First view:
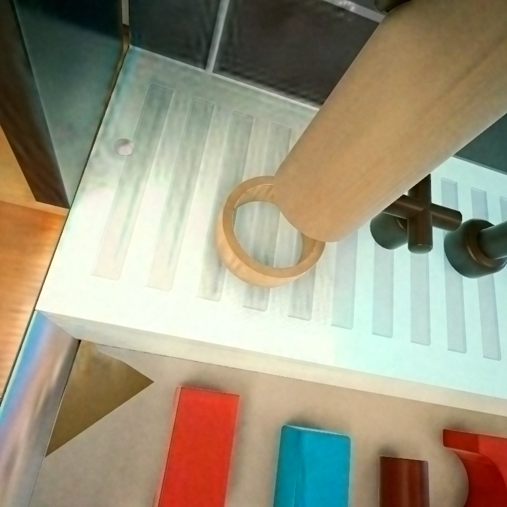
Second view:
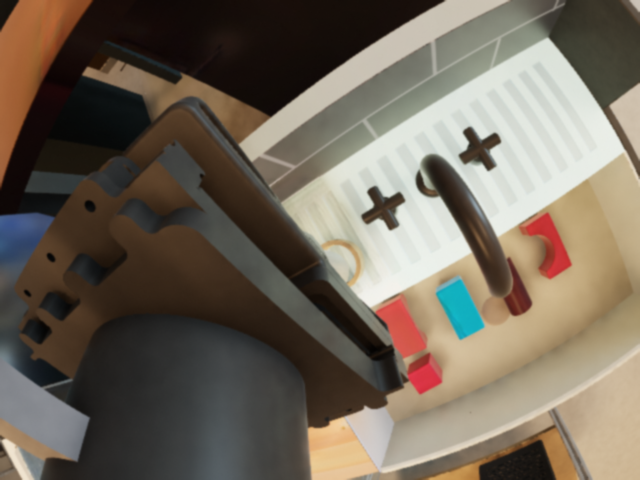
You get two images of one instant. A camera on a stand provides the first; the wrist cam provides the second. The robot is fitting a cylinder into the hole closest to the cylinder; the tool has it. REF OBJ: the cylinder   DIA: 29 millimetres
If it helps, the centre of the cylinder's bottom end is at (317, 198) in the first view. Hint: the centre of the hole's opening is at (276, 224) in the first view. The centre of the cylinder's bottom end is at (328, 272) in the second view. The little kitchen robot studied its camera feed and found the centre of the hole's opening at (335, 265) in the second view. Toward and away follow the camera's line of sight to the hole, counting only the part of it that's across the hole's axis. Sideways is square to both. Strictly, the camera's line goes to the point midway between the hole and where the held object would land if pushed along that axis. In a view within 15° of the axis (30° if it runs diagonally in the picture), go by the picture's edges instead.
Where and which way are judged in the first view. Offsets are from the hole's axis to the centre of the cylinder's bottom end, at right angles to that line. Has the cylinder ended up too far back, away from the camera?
No
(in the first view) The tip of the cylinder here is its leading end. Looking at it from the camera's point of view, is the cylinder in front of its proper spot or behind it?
front
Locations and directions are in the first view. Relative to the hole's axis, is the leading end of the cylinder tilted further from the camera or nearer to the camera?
Nearer
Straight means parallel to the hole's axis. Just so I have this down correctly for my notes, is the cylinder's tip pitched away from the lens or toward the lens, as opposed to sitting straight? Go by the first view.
Toward
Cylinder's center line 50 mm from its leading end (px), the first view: (455, 52)
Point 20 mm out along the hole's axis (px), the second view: (327, 269)
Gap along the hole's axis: 28.9 mm
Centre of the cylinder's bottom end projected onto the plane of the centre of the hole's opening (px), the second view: (340, 267)
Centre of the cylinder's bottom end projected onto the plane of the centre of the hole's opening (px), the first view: (283, 233)
